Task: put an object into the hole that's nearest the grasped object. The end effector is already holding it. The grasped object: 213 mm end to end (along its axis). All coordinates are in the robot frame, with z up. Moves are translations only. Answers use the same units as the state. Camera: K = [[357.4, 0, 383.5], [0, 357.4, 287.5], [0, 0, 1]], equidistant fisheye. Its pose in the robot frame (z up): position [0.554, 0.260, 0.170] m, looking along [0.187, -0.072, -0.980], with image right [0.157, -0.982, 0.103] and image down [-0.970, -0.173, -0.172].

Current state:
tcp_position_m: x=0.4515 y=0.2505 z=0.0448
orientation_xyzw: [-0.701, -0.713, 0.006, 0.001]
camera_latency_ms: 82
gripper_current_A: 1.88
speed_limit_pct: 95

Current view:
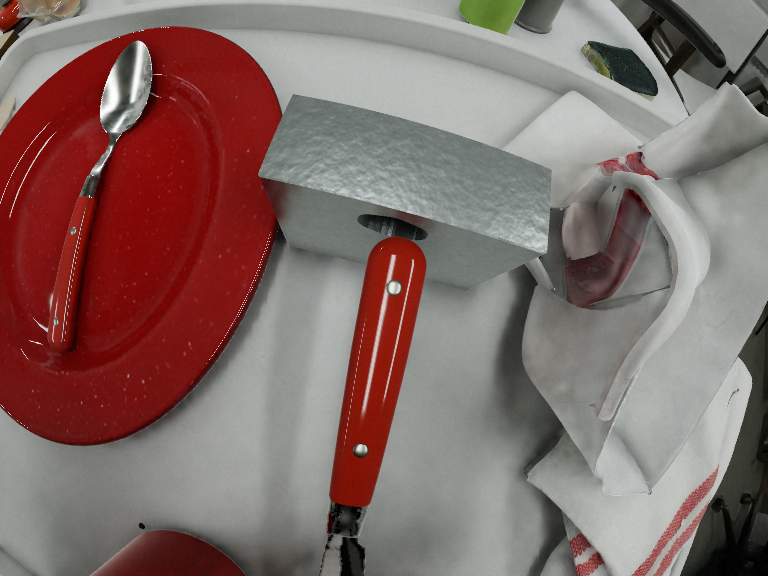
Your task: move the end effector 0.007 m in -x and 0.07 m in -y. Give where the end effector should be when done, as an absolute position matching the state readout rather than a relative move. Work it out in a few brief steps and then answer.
Now at x=0.4515 y=0.2505 z=0.0448
Move by x=-0.0070 y=-0.0700 z=0.0000
x: 0.4515 - 0.0070 = 0.4445
y: 0.2505 - 0.0700 = 0.1805
z: 0.0448 + 0.0000 = 0.0448
Final answer: x=0.4445 y=0.1805 z=0.0448
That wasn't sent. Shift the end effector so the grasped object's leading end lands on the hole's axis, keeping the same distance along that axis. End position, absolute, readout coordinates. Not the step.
x=0.4518 y=0.2543 z=0.0446
